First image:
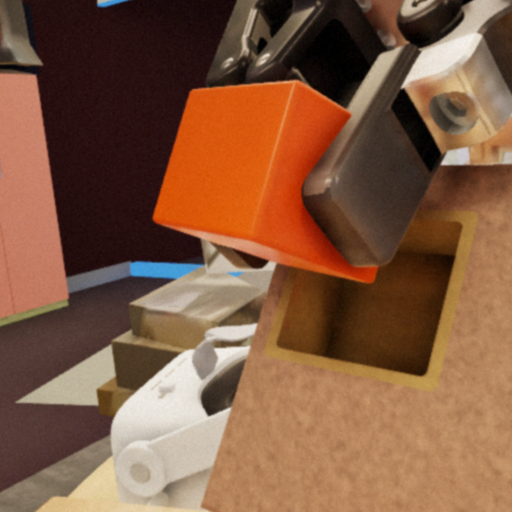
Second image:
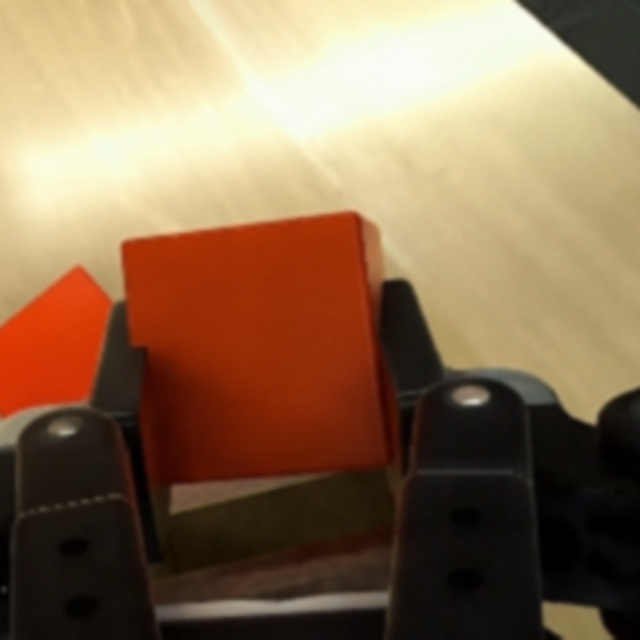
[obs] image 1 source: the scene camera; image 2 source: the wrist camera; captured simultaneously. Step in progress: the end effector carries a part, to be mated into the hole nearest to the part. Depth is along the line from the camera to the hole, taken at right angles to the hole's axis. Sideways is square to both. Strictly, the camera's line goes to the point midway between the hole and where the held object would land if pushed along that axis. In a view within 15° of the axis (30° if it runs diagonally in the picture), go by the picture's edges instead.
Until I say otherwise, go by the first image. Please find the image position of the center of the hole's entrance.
[364, 288]
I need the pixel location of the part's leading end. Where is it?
[335, 210]
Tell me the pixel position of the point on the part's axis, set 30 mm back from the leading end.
[228, 162]
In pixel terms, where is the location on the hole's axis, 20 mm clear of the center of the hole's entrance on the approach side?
[314, 252]
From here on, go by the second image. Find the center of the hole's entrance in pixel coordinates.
[267, 519]
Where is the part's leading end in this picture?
[282, 465]
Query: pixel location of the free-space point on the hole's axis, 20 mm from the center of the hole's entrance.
[232, 389]
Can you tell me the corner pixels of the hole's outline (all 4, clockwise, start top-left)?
[161, 516], [383, 461], [396, 522], [133, 585]
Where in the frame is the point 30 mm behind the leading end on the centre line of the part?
[257, 250]
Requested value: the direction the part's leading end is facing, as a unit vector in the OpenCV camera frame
[0.11, 0.98, -0.14]
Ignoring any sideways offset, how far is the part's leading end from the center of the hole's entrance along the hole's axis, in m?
0.0103 m
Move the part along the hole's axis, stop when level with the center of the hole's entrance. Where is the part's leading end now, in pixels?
[302, 538]
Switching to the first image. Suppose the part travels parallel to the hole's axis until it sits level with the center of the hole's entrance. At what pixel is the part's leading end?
[358, 229]
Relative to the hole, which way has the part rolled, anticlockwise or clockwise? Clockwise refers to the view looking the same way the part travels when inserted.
clockwise
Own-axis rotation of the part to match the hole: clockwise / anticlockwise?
anticlockwise
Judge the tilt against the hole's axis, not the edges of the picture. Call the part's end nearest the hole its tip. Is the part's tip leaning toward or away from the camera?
It's leaning toward the camera.
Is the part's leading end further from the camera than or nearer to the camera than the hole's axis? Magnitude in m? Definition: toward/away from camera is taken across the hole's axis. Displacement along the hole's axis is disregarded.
further, 0.0111 m
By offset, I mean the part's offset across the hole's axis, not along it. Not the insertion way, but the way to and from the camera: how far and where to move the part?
11.1 mm closer to the camera
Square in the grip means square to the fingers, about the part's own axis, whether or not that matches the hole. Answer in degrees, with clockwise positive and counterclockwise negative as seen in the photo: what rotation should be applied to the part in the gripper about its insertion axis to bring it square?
-10°
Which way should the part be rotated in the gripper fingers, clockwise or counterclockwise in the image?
Counterclockwise
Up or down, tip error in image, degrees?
Up 11°
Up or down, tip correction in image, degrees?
Down 11°
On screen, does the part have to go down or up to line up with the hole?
Down
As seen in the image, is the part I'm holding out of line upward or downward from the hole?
upward
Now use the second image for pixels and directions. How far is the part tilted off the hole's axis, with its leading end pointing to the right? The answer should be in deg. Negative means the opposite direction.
-9
